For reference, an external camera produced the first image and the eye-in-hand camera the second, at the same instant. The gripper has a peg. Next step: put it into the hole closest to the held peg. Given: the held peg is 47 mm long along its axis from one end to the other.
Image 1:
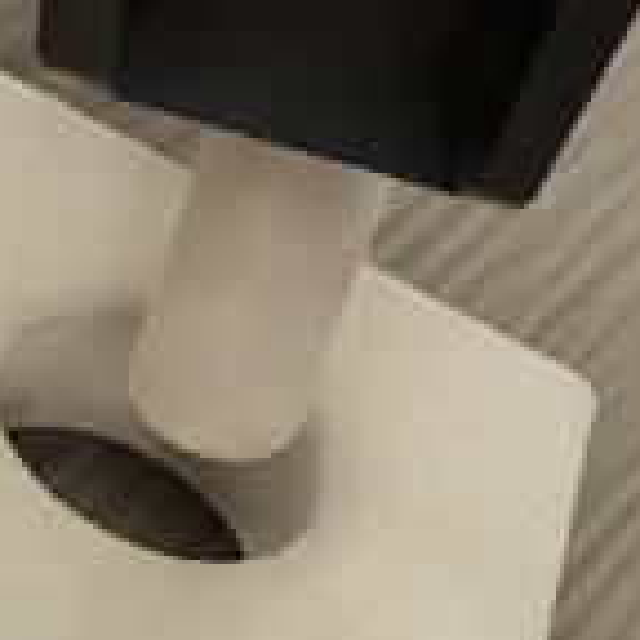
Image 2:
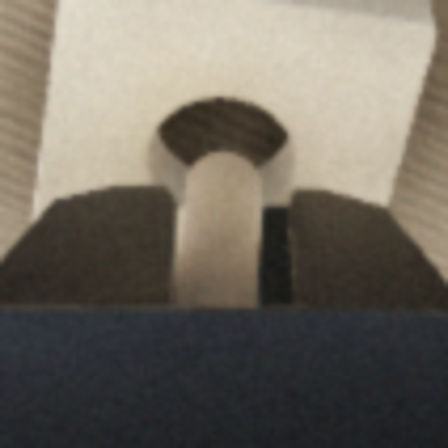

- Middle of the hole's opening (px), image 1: (167, 424)
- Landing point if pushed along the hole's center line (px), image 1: (197, 432)
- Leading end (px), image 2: (223, 182)
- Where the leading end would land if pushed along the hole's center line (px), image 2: (223, 173)
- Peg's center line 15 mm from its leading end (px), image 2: (221, 244)
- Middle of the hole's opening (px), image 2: (221, 162)
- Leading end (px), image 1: (212, 406)
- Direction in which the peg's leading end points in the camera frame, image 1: [-0.41, 0.66, 0.62]
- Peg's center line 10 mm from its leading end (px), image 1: (263, 261)
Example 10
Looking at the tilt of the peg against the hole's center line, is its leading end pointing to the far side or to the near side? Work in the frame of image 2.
Far side
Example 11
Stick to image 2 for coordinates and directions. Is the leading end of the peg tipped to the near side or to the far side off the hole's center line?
Far side
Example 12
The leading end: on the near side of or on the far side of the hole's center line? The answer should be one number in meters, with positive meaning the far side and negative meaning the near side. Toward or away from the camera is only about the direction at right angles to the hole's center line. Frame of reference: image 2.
0.0016
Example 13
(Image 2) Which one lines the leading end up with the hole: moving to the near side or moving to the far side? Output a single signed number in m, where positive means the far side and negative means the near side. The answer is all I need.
-0.0016
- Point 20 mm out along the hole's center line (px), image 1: (326, 146)
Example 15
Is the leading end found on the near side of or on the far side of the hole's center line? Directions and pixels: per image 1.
Far side
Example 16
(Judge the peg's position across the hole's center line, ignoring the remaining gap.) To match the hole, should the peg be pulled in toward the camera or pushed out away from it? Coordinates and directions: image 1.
Pulled in
